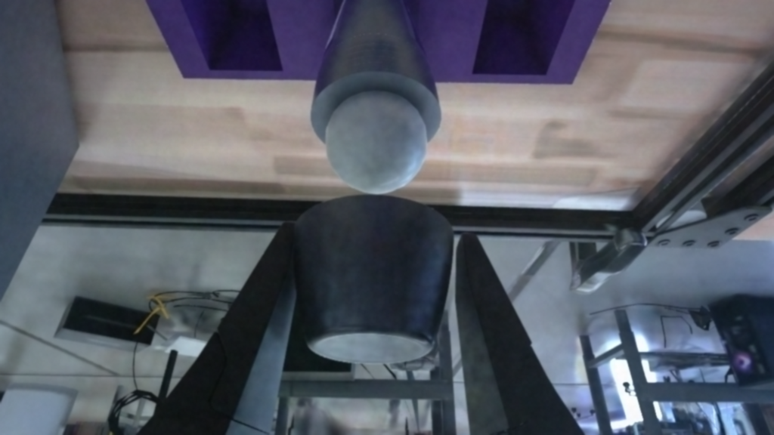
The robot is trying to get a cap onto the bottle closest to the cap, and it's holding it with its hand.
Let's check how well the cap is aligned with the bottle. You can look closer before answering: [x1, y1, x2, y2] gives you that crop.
[240, 155, 520, 435]
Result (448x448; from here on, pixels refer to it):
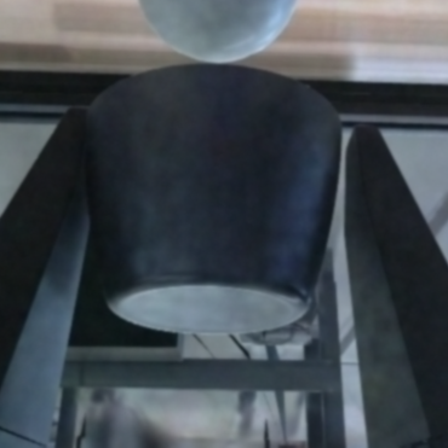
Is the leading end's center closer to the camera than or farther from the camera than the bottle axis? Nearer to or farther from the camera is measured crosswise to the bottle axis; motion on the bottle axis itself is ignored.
Closer
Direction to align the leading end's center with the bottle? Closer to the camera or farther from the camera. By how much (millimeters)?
1.6 mm farther
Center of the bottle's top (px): (216, 46)
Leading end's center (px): (213, 134)
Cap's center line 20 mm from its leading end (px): (209, 242)
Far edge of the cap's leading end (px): (212, 187)
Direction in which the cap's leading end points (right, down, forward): [0.02, -0.85, 0.52]
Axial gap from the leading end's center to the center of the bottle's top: 20.6 mm
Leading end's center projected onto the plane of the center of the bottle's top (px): (217, 41)
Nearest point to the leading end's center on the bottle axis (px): (212, 138)
